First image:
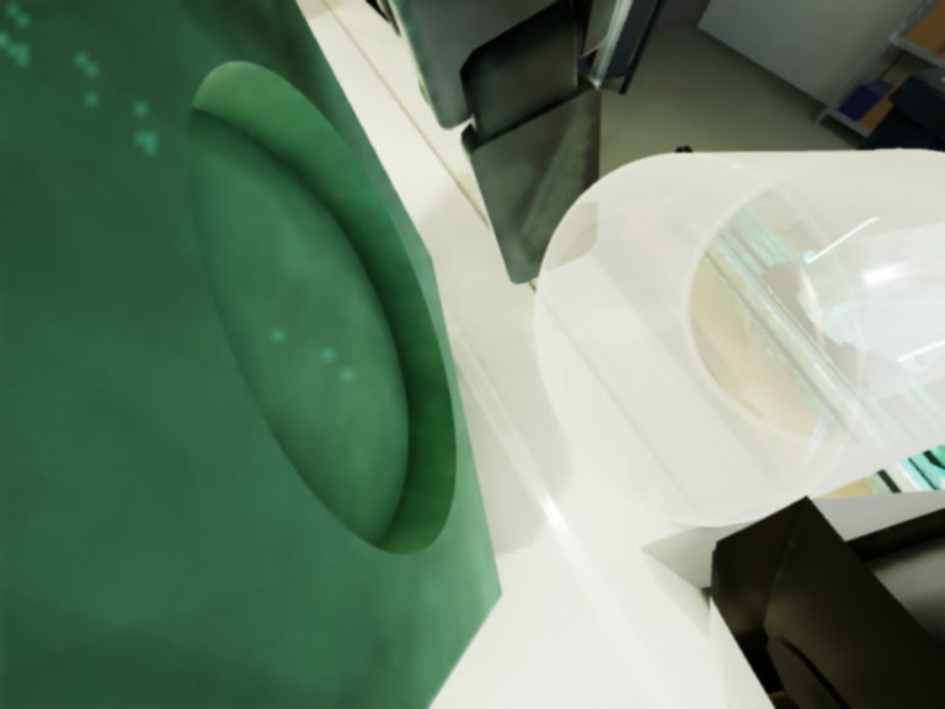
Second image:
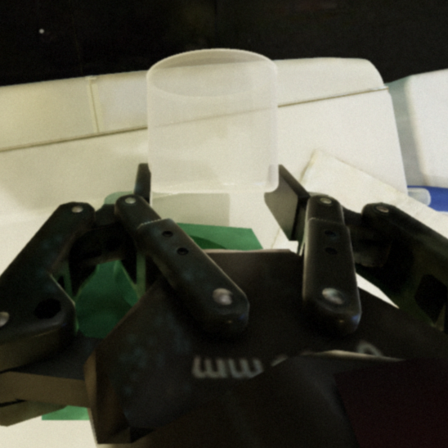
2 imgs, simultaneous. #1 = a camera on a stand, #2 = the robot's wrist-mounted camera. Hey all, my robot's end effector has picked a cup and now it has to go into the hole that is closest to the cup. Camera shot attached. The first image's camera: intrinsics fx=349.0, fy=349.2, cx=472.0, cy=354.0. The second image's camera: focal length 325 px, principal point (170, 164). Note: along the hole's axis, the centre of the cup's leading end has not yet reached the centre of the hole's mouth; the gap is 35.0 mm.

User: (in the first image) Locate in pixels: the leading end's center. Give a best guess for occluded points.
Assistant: (613, 350)

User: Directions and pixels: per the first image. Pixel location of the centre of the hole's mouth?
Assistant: (387, 319)

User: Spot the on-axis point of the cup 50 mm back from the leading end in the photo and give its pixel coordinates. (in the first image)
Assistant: (791, 314)

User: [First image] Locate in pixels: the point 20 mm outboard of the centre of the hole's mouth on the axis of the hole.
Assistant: (506, 281)

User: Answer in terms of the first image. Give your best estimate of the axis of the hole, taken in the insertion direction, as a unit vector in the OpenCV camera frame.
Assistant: [-0.95, 0.29, 0.12]

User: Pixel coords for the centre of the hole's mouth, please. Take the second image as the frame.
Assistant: (185, 272)

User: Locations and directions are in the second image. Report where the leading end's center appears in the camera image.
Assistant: (212, 192)

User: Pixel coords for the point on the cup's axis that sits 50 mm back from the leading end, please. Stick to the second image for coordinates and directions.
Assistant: (210, 92)

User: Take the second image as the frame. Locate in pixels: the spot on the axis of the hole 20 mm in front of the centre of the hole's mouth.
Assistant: (192, 235)

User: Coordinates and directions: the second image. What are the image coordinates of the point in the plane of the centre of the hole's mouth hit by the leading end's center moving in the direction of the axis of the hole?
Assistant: (200, 253)

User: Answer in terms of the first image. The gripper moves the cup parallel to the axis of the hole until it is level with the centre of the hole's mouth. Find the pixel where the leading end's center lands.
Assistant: (430, 402)

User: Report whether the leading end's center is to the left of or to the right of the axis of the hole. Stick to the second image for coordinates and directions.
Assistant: right

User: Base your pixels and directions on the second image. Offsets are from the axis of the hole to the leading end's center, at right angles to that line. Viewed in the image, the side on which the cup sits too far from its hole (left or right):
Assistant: Right

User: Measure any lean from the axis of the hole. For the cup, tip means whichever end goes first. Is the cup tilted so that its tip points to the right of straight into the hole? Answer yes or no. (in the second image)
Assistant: yes

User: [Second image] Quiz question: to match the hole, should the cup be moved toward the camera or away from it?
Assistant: Toward it

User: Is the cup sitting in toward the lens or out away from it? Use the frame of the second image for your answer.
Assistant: out

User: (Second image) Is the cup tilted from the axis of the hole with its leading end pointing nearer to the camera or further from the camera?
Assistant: nearer

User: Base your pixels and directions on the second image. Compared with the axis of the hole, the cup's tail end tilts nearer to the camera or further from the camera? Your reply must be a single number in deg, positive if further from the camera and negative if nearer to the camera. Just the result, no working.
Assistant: 24

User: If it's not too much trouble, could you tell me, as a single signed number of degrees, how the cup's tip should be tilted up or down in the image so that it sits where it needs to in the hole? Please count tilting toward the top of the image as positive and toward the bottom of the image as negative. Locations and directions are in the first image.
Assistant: -7°

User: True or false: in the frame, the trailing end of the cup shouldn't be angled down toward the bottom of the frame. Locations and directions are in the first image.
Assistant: True
